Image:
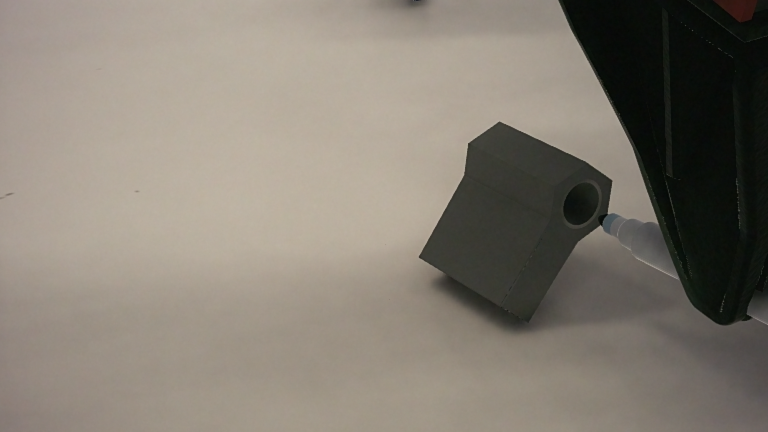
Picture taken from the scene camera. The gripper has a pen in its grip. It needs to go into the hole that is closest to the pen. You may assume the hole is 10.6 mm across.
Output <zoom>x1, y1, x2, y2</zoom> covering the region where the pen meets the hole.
<zoom>530, 120, 700, 290</zoom>
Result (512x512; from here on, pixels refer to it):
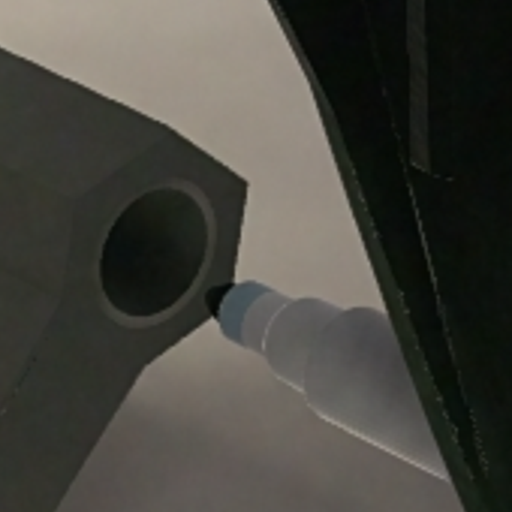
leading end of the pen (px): (211, 294)
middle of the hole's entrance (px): (154, 252)
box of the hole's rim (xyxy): [100, 187, 207, 317]
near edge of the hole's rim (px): (109, 230)
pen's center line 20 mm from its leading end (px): (382, 379)
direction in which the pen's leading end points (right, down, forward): [-0.55, -0.32, 0.78]
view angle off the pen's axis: 45°
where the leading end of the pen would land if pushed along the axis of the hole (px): (167, 273)
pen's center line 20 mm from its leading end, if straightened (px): (380, 380)
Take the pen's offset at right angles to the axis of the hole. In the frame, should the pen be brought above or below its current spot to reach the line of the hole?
Above
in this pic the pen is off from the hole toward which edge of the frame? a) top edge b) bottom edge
b
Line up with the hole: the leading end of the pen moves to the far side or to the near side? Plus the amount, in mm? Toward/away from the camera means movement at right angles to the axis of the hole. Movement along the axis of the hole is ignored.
near side, 2 mm
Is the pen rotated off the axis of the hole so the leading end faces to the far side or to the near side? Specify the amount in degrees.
0°
